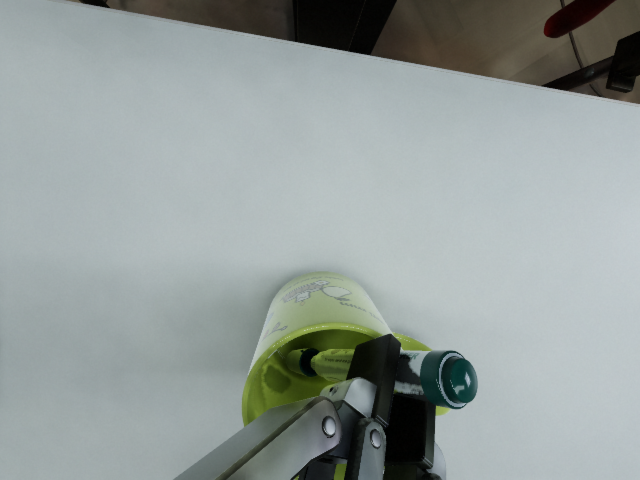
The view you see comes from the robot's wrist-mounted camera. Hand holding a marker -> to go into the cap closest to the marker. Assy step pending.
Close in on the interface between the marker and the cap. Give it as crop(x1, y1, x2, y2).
crop(280, 320, 380, 420)
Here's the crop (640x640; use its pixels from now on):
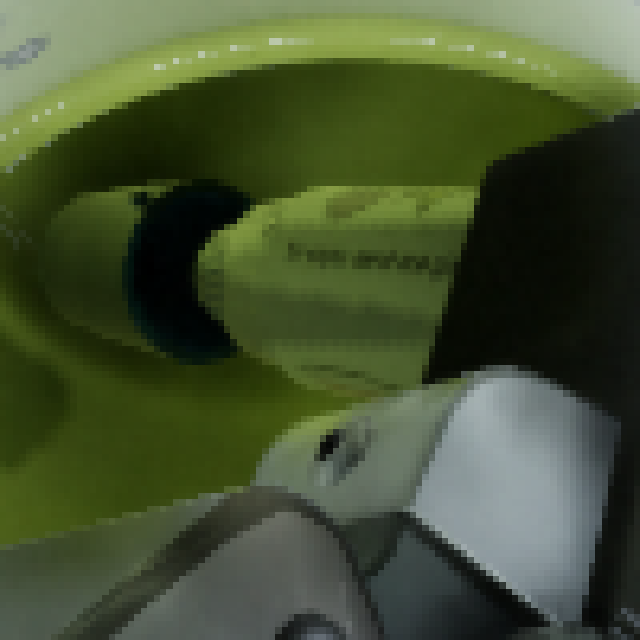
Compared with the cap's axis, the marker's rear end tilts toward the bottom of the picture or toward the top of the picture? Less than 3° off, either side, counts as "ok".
ok
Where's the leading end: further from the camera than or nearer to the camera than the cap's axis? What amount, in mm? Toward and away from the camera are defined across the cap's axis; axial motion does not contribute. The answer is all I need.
3 mm nearer
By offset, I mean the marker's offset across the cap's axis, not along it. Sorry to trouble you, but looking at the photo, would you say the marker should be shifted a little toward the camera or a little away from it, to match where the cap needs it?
away
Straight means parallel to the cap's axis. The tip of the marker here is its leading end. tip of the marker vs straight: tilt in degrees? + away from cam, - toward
-4.8°
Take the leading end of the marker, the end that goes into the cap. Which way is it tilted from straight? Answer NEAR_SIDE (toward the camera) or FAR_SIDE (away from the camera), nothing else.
NEAR_SIDE
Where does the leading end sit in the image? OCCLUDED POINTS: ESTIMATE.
[199, 271]
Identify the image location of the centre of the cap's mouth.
[203, 271]
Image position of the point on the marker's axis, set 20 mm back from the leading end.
[303, 283]
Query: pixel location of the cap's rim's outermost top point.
[210, 192]
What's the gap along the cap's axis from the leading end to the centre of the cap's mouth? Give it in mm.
6 mm
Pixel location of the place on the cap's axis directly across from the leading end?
[225, 273]
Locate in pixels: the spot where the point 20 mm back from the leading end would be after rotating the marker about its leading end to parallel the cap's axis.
[288, 280]
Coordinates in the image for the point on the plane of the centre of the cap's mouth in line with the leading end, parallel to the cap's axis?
[177, 268]
